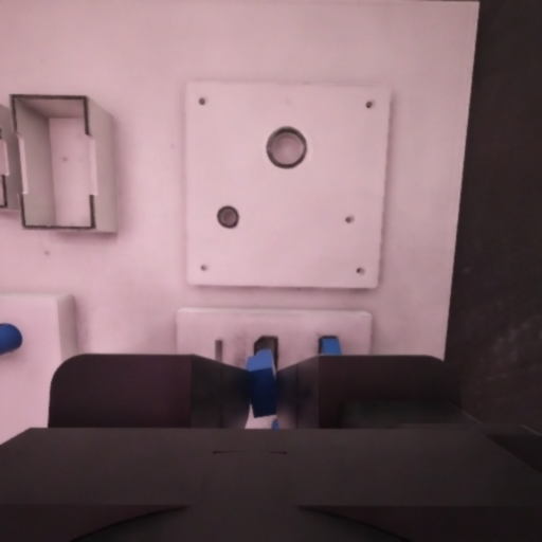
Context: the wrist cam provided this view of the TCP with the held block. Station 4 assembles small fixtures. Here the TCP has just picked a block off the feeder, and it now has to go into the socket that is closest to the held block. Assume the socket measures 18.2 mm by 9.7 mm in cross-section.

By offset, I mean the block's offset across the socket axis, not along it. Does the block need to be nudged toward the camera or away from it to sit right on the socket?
Away from it

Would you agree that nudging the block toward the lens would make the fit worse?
Yes

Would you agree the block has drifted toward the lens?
Yes

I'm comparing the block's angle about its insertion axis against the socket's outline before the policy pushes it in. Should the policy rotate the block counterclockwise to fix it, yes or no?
No.

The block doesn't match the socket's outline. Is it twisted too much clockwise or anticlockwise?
anticlockwise

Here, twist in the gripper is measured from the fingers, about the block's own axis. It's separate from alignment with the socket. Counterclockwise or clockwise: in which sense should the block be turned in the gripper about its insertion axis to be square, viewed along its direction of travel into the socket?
Clockwise

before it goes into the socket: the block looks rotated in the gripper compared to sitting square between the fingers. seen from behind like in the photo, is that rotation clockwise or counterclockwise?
counterclockwise
